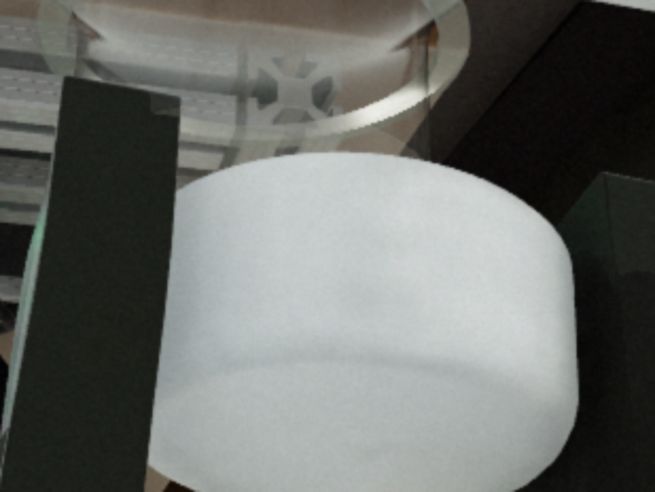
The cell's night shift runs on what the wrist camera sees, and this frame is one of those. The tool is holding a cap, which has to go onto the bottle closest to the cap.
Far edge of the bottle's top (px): (254, 261)
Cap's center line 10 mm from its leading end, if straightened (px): (345, 429)
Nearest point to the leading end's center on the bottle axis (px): (247, 242)
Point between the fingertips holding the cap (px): (348, 229)

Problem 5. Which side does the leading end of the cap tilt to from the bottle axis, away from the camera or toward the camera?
Away
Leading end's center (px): (344, 276)
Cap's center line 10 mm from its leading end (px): (341, 421)

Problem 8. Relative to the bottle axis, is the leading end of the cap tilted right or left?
Right

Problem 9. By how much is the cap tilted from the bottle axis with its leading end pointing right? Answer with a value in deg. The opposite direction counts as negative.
2
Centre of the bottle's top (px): (249, 191)

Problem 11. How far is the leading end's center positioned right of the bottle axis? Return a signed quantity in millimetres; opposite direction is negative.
6

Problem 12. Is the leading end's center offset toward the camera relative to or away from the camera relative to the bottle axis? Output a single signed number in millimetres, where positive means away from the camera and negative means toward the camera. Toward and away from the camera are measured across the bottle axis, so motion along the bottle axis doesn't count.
5

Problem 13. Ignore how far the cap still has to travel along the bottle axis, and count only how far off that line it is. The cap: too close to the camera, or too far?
Too far
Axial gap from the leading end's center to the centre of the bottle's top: 3 mm
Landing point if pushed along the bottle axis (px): (344, 228)
